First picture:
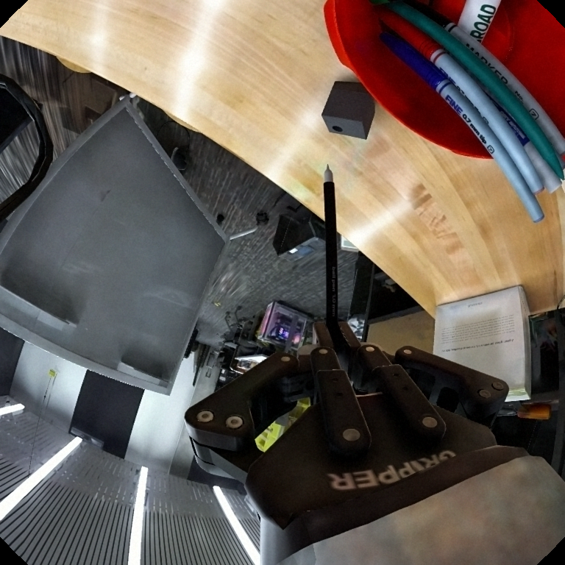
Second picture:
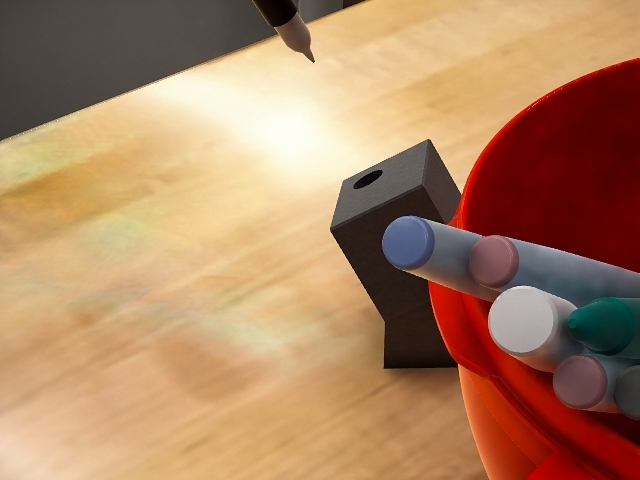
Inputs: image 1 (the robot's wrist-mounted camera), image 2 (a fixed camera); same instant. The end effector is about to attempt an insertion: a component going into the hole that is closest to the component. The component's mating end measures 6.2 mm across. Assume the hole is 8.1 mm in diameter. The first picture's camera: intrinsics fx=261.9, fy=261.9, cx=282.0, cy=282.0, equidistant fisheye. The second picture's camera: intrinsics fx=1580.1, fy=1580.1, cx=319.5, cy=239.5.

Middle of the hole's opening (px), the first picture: (337, 128)
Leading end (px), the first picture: (327, 164)
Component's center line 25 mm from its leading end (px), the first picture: (329, 197)
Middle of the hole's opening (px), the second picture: (367, 179)
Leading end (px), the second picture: (313, 61)
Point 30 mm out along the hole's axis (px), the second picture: (304, 71)
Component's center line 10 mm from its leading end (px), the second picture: (293, 30)
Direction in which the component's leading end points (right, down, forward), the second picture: [0.46, 0.62, 0.64]
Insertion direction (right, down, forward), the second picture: [0.49, 0.82, 0.30]
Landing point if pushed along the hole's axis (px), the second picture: (381, 178)
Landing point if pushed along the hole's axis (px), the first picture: (341, 126)
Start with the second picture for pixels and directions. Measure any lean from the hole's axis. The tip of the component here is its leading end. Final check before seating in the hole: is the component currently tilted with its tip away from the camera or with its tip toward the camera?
It is tilted with its tip 22° away from the camera.
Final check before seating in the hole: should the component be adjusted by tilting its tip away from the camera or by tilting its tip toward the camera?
It should be adjusted by tilting its tip 22° toward the camera.
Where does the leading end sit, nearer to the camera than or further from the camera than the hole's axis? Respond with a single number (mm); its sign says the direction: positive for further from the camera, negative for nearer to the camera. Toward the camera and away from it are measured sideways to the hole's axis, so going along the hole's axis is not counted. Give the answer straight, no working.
-5
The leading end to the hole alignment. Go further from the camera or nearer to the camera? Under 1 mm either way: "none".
Further
